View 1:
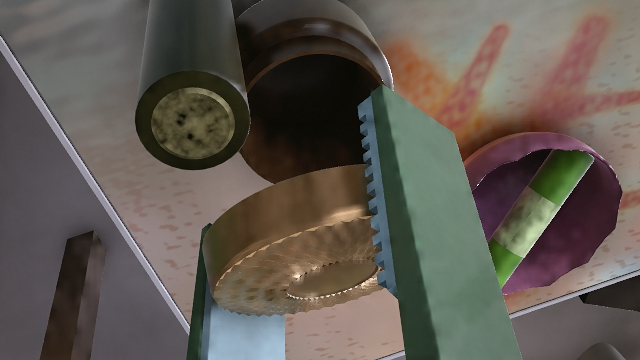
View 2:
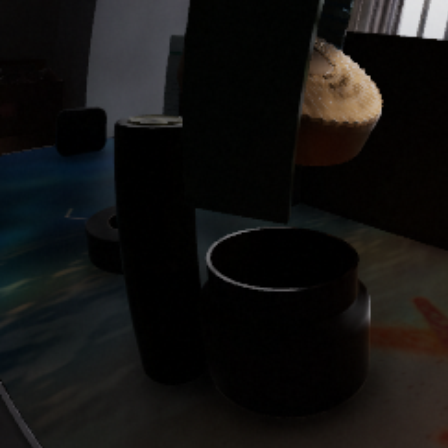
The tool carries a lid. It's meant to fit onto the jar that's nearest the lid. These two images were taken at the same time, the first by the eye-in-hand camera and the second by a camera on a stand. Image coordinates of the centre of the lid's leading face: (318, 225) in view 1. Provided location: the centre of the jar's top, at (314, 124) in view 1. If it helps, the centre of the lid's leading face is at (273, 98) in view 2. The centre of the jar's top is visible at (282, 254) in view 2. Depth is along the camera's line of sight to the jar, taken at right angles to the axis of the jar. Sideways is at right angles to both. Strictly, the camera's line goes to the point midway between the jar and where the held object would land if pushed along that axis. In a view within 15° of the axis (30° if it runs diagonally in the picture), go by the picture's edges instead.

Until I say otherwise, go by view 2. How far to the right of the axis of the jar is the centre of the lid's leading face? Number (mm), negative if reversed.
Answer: -4.6
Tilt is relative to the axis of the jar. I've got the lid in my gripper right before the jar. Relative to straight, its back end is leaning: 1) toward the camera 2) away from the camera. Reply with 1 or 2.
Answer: 1
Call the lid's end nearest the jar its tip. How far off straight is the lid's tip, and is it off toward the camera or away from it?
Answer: 21°, away from the camera
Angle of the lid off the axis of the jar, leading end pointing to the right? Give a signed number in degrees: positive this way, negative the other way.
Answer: -18
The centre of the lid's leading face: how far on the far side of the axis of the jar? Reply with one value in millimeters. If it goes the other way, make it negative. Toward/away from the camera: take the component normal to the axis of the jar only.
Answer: -4.6
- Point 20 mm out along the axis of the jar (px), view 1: (326, 162)
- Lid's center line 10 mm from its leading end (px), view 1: (329, 264)
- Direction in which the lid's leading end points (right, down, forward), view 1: [-0.25, -0.86, 0.45]
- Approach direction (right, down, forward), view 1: [-0.17, -0.56, 0.81]
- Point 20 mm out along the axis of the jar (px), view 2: (283, 185)
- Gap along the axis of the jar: 43.8 mm
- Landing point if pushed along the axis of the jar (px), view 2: (267, 260)
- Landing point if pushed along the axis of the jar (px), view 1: (293, 132)
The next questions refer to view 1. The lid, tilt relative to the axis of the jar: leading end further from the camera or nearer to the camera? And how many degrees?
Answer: Nearer, 27 degrees
